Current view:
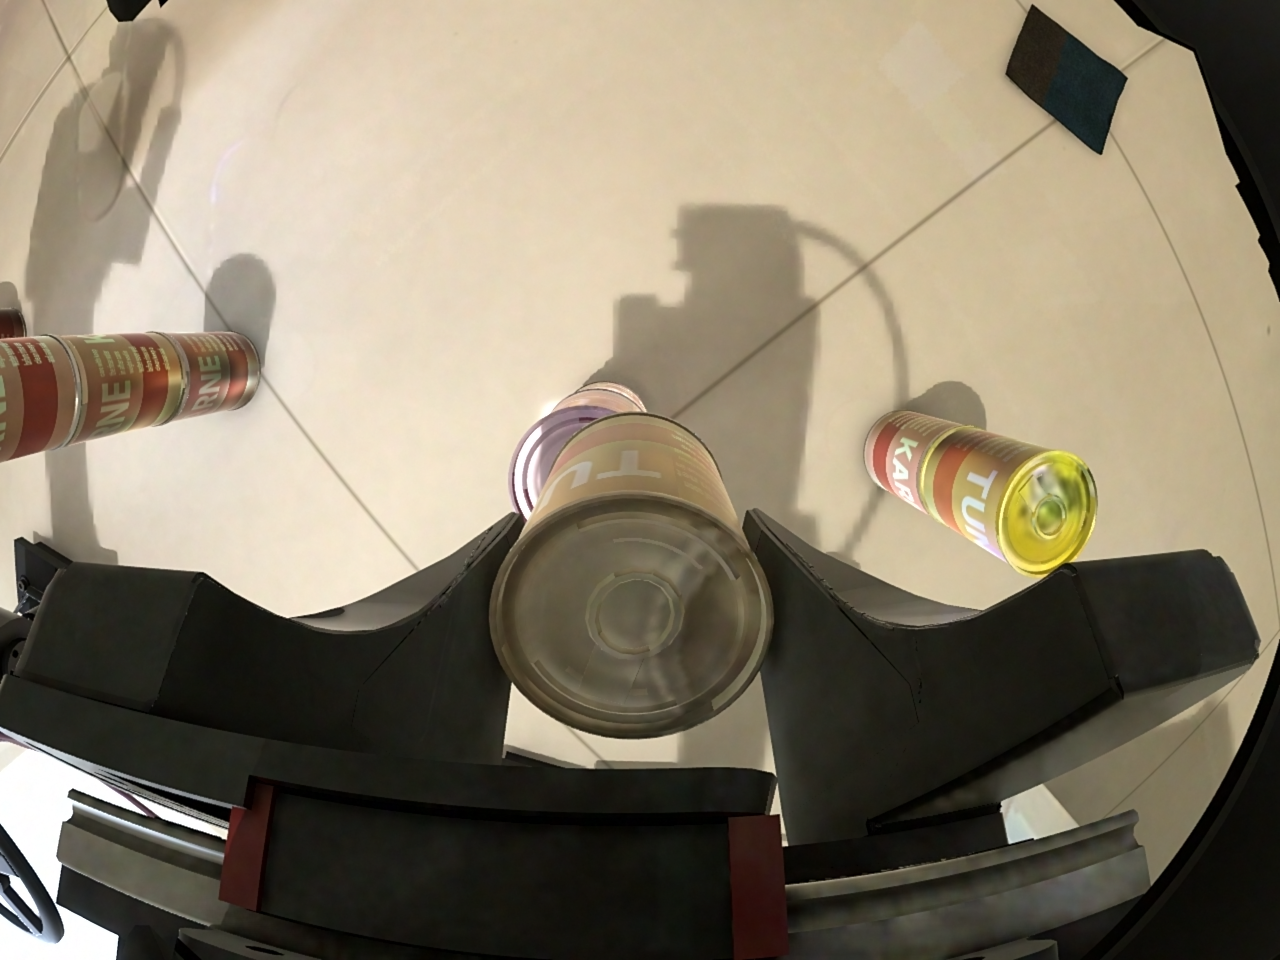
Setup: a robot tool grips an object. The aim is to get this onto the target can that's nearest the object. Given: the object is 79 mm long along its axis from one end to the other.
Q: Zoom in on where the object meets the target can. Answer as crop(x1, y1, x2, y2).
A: crop(360, 270, 780, 690)
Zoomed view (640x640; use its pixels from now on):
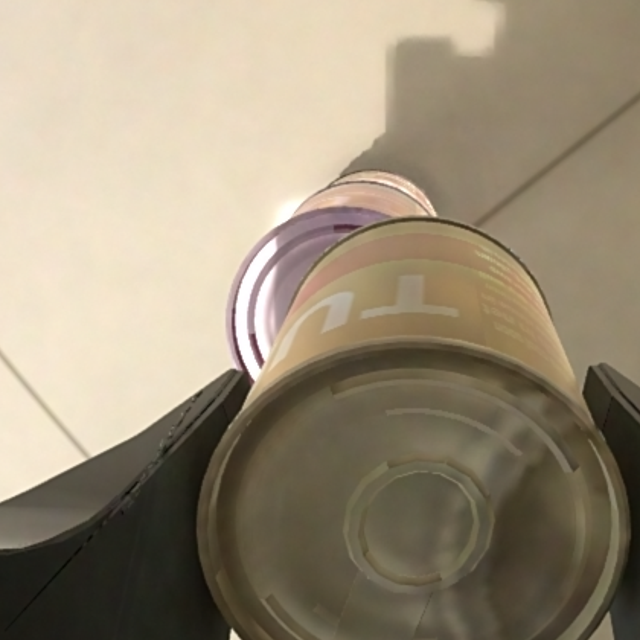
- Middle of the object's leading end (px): (418, 348)
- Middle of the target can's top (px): (343, 327)
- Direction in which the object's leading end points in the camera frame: [0.00, -0.29, 0.96]
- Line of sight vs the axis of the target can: 12.8 degrees
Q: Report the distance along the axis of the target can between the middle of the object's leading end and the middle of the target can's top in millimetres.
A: Hard to tell when looking along the axis: roughly 18 to 40 mm. A side view would settle it.
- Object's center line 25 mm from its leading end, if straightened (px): (419, 381)
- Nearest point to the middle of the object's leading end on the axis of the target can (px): (335, 352)
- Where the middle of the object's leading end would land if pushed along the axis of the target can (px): (418, 323)
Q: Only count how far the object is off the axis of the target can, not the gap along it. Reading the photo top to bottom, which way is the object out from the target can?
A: Toward the top
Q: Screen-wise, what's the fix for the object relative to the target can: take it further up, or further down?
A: Take it further down on the screen.
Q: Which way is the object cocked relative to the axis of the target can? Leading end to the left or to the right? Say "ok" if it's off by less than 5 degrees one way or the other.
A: ok
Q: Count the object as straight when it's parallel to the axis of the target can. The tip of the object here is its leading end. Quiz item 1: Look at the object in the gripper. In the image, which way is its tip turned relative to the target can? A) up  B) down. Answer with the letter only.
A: A
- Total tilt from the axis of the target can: 5.4 degrees
